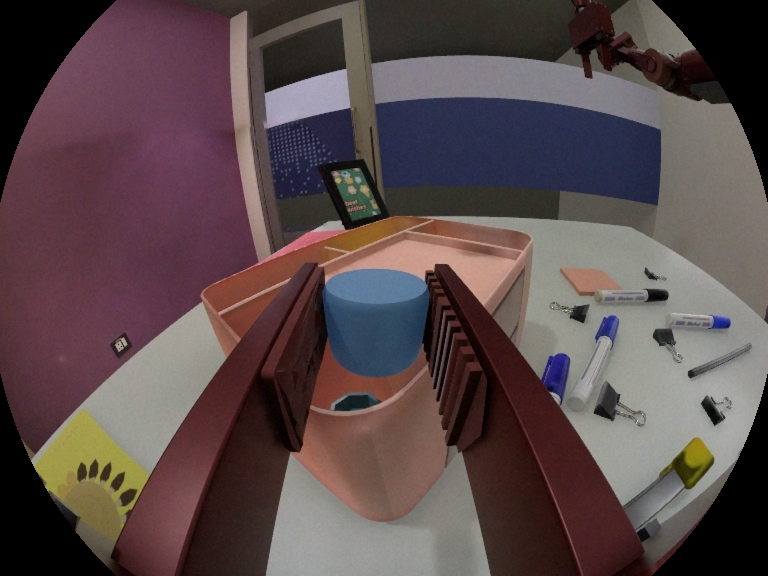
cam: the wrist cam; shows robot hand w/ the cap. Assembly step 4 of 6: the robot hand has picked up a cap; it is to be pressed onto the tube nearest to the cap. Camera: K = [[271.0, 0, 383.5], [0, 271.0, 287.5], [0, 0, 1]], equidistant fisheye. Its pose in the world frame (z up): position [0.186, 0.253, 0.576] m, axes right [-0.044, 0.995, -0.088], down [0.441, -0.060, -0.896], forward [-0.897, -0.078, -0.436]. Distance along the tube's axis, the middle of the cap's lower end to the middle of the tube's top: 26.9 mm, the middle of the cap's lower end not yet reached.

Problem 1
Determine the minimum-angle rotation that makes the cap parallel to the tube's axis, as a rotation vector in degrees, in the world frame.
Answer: [6, 5, 0]
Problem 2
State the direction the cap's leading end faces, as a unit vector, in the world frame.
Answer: [0.10, -0.11, -0.99]
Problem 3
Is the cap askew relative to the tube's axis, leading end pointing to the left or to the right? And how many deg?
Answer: 7 deg left
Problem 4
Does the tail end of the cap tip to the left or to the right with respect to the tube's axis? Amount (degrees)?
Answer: 7 deg right
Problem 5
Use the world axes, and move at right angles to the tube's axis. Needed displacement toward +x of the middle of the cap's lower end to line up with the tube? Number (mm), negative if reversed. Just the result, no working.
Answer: 1.5
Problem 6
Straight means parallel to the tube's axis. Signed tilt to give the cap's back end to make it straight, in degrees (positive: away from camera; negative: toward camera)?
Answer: -4°
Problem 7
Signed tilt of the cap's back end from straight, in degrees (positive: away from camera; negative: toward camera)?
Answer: +4°
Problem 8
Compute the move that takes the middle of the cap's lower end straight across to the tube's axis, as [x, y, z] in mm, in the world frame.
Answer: [1.5, -9.6, 0.0]
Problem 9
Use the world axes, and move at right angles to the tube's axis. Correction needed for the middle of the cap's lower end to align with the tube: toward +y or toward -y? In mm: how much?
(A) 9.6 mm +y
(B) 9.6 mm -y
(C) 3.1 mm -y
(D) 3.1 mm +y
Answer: B
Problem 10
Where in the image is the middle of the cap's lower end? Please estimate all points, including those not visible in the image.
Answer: [375, 351]
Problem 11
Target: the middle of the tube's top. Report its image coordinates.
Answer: [356, 412]
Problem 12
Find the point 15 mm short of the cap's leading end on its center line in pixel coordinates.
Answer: [376, 304]
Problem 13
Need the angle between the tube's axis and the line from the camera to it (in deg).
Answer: 39
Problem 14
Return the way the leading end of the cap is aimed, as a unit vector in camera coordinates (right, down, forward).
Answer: [-0.02, 0.93, 0.35]
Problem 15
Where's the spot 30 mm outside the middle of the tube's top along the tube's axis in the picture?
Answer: [340, 347]
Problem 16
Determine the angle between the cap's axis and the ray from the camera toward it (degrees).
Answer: 56
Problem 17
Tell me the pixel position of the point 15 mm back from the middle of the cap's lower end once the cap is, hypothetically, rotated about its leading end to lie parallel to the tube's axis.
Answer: [369, 306]
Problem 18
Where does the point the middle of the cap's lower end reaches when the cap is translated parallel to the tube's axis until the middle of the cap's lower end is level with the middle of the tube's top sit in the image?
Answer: [383, 408]
